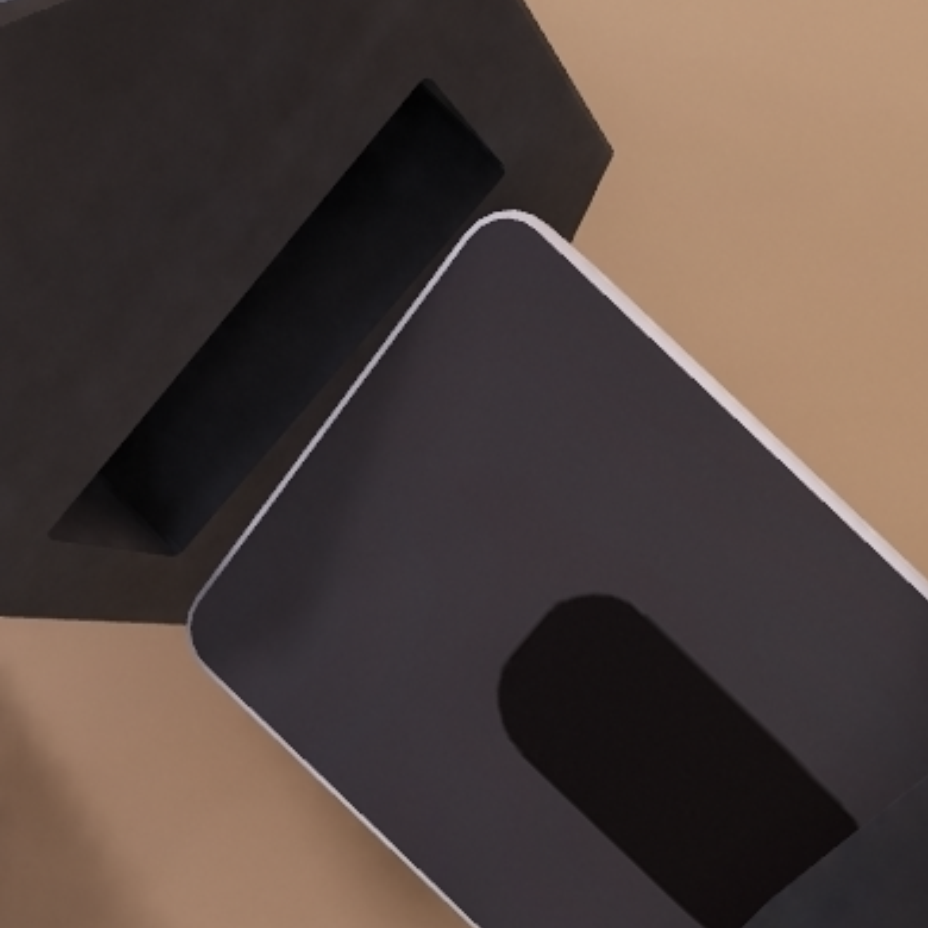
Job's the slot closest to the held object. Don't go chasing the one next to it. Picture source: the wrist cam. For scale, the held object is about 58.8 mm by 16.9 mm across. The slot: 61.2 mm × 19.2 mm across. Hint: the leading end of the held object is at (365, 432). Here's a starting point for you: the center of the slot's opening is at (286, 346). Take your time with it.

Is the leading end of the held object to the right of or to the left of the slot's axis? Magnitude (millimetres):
left, 0.3 mm
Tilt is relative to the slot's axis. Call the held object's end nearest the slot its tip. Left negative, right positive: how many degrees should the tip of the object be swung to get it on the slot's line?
2°
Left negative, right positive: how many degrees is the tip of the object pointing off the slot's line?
-2°
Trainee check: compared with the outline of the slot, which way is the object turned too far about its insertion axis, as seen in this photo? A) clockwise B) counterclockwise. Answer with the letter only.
B
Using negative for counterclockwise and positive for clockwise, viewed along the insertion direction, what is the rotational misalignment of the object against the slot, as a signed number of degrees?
-5°
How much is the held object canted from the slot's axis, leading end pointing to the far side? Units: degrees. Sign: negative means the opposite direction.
-3
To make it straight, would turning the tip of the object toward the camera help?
No
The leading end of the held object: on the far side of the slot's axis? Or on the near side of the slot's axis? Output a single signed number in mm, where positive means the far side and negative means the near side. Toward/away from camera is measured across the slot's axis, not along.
0.3
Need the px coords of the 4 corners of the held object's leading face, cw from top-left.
(486, 197), (551, 250), (273, 613), (172, 622)
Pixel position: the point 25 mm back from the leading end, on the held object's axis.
(532, 591)
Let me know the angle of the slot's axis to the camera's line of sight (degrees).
55°
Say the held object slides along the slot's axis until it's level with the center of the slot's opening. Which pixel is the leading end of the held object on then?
(285, 349)
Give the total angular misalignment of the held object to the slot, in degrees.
4°
